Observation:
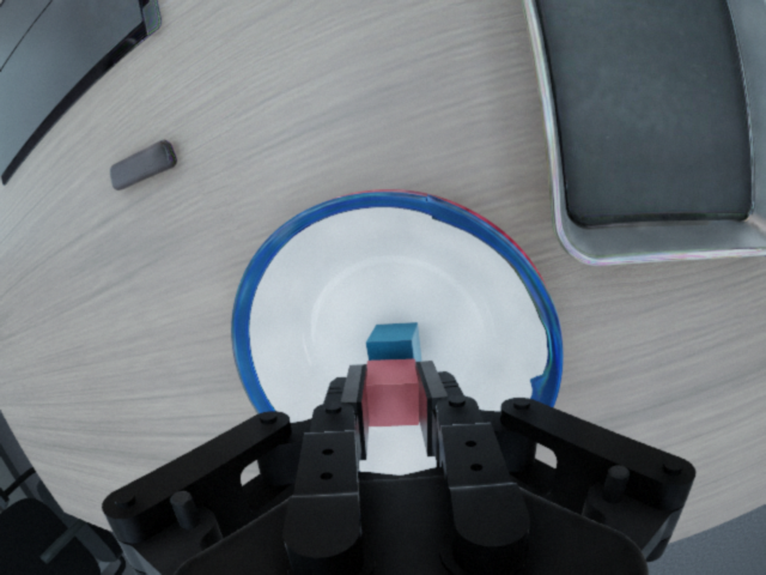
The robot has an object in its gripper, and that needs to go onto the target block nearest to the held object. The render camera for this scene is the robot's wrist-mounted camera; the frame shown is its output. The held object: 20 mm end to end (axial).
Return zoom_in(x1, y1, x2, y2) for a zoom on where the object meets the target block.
zoom_in(350, 330, 470, 450)
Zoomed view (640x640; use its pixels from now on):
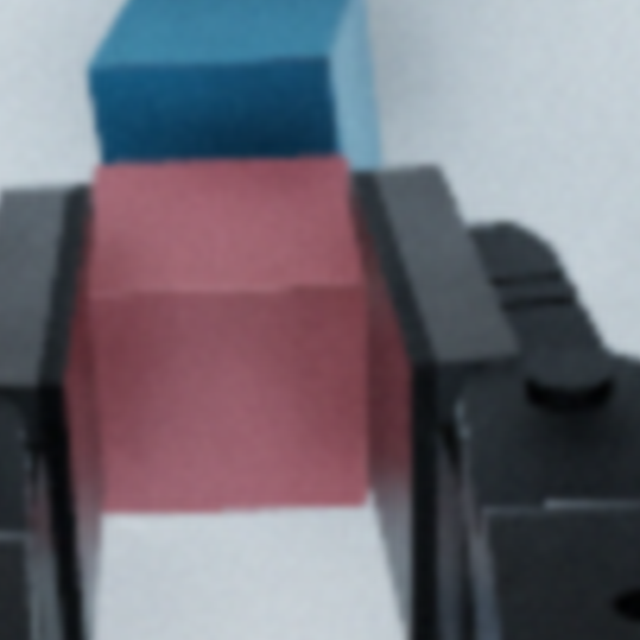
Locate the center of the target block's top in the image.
(220, 174)
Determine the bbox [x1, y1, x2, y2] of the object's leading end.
[92, 153, 349, 372]
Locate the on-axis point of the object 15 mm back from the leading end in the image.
(229, 366)
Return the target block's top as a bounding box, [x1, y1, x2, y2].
[81, 55, 356, 283]
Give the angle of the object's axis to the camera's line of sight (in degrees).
30°
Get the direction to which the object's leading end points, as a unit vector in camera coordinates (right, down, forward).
[-0.01, -0.29, 0.96]
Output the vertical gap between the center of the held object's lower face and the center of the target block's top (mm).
4 mm
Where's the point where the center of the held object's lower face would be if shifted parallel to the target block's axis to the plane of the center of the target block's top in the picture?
(233, 241)
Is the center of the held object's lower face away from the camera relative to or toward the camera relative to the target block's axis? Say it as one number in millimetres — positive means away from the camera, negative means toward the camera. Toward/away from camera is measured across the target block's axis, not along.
6
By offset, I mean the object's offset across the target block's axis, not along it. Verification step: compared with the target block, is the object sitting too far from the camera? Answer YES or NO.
YES
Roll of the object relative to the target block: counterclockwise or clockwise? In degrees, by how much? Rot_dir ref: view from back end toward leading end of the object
Clockwise, 6°
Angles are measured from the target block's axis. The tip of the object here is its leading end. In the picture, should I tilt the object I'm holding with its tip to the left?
No
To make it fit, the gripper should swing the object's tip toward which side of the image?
Right
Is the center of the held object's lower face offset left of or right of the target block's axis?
Right
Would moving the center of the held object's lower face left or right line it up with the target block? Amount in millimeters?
Left, 3 mm
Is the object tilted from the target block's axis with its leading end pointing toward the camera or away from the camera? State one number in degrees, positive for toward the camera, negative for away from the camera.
-5
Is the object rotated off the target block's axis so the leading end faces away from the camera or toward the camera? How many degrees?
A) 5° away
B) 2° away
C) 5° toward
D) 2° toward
A
